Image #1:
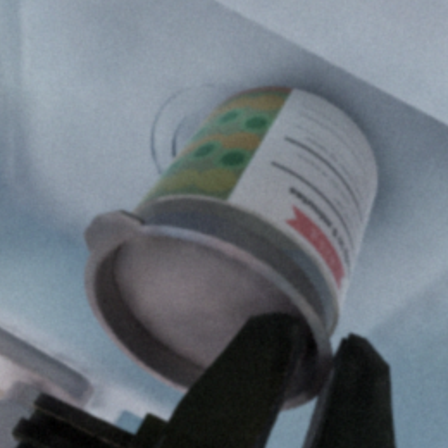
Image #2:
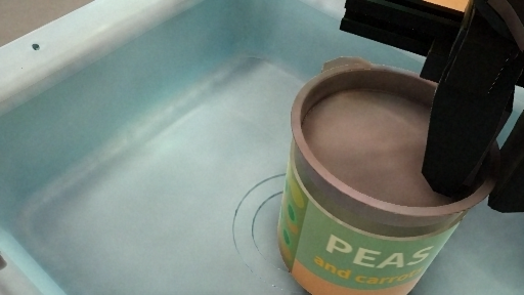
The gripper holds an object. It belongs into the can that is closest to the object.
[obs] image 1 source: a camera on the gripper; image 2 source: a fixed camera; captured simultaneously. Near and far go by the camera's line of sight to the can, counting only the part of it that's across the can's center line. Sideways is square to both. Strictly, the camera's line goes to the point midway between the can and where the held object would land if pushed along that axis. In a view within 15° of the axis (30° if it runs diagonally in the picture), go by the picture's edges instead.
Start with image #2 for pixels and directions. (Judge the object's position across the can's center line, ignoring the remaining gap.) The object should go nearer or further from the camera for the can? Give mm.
Further, 0.8 mm.
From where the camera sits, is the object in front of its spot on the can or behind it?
in front
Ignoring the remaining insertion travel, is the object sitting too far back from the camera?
No.
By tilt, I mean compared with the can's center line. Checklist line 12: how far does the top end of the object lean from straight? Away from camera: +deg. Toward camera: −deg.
3.7°
